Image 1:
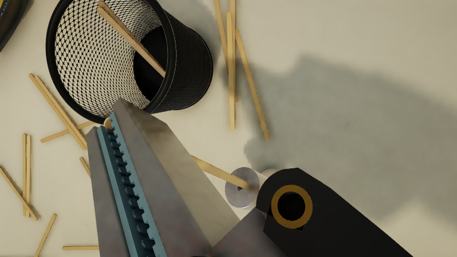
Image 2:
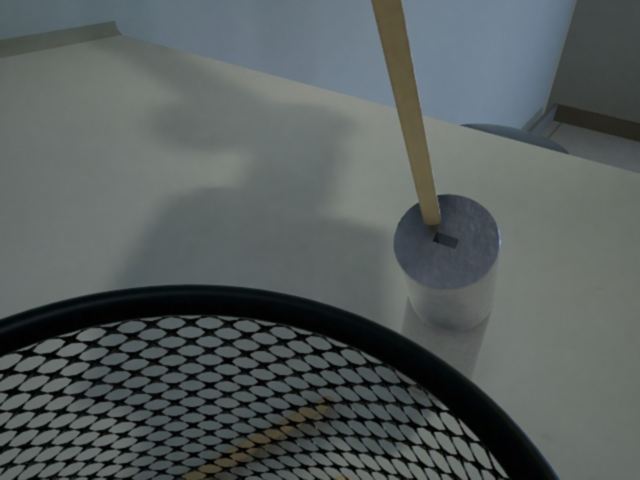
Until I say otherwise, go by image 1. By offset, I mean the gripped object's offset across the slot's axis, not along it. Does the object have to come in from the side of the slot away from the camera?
No

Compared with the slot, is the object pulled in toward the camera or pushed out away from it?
Pulled in

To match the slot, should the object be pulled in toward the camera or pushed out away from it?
Pushed out

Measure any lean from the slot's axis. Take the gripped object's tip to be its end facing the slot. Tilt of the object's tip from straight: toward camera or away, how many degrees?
Away, 2°

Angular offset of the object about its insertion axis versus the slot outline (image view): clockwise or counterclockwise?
counterclockwise

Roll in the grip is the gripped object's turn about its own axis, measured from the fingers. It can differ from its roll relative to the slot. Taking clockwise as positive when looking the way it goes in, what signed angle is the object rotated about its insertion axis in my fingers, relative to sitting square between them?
-14°
